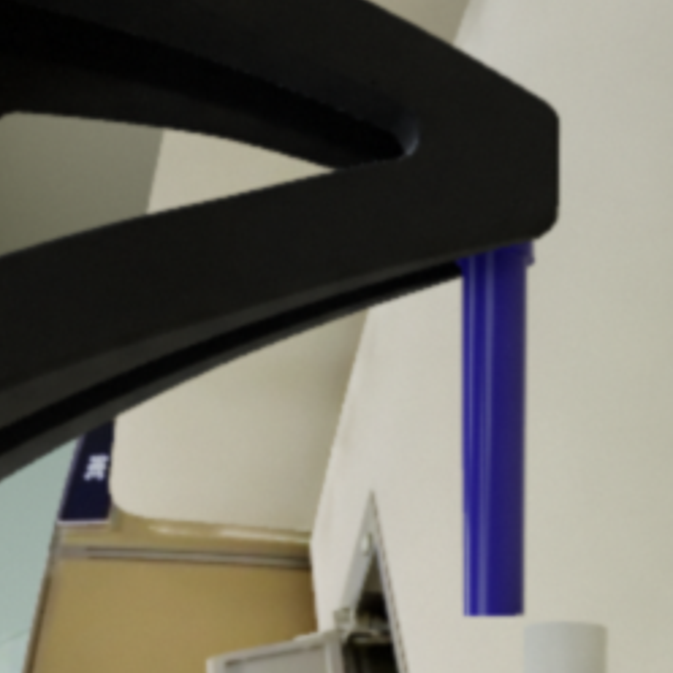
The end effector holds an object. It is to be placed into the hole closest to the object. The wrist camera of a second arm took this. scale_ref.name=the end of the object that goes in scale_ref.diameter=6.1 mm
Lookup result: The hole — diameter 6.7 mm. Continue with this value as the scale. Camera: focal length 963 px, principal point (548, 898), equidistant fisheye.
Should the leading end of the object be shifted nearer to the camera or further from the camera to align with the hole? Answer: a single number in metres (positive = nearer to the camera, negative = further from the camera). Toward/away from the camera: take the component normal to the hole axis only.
0.0003
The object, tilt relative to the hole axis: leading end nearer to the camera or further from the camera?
further
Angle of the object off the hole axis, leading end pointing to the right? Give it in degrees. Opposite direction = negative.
1
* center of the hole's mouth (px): (566, 628)
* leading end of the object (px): (494, 615)
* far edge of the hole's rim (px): (564, 633)
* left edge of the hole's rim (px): (531, 627)
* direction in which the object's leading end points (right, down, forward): [0.00, 0.95, 0.32]
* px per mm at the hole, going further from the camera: 1.6
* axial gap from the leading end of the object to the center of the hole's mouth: 0.0012 m
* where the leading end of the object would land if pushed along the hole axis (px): (494, 627)
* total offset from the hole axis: 0.0070 m
